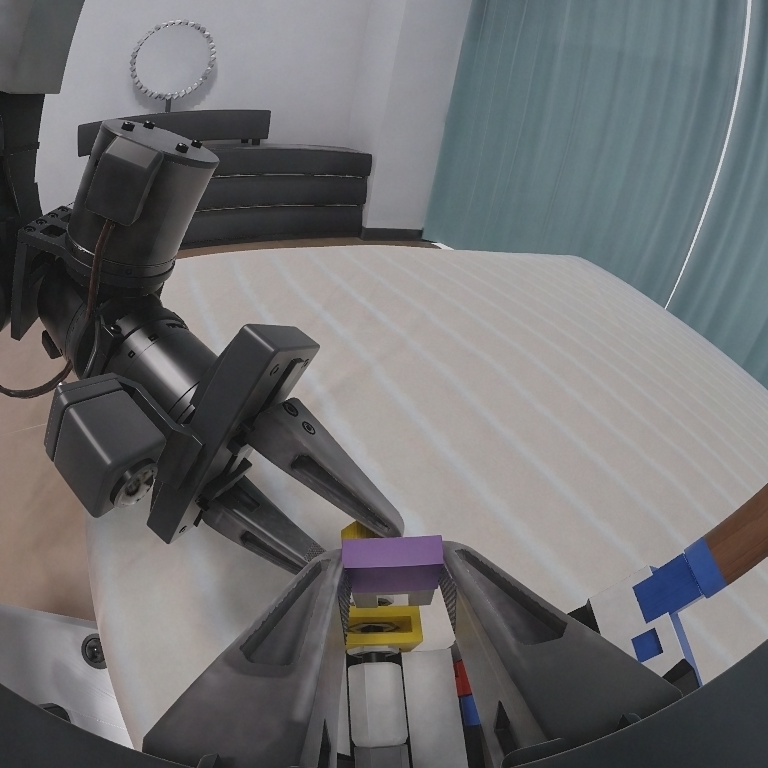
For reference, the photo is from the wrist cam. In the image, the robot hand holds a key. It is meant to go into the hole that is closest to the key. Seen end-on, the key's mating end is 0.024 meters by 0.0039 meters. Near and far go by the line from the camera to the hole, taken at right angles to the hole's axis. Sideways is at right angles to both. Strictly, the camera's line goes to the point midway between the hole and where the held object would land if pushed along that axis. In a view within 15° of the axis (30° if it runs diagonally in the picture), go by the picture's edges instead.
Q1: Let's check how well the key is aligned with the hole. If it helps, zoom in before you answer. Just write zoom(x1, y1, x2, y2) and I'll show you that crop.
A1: zoom(270, 500, 450, 680)
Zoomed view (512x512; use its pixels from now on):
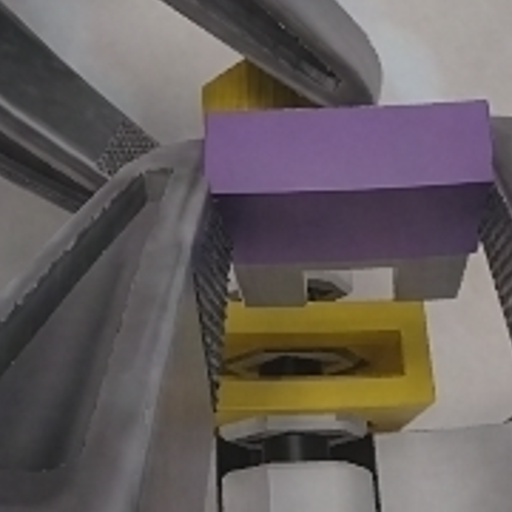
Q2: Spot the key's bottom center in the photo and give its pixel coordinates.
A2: (350, 297)
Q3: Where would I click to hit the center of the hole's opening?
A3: (307, 356)
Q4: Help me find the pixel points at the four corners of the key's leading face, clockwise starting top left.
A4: (252, 289), (446, 281), (448, 302), (252, 311)
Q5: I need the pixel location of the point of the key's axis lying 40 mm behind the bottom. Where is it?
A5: (348, 159)
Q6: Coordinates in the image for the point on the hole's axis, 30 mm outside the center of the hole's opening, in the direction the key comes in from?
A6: (354, 283)
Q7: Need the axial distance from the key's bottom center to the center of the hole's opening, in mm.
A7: 15.7 mm
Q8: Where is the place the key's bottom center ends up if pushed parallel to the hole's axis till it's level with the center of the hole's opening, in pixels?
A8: (326, 334)
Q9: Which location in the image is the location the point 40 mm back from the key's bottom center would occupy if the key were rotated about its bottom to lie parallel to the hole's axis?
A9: (440, 152)
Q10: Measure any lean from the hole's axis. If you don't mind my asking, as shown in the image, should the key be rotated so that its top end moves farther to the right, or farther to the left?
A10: Its top end should move 9° farther to the right.
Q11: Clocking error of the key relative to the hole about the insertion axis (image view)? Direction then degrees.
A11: CW 2 deg
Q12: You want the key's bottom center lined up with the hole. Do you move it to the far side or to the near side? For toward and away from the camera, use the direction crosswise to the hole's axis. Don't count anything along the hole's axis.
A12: near side
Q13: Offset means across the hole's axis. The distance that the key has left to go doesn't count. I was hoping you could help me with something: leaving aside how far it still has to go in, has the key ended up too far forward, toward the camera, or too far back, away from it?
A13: back
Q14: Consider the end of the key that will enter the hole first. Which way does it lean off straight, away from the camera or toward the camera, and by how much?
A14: Away from the camera, 7°
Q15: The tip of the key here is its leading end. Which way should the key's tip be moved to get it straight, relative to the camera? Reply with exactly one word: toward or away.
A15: toward
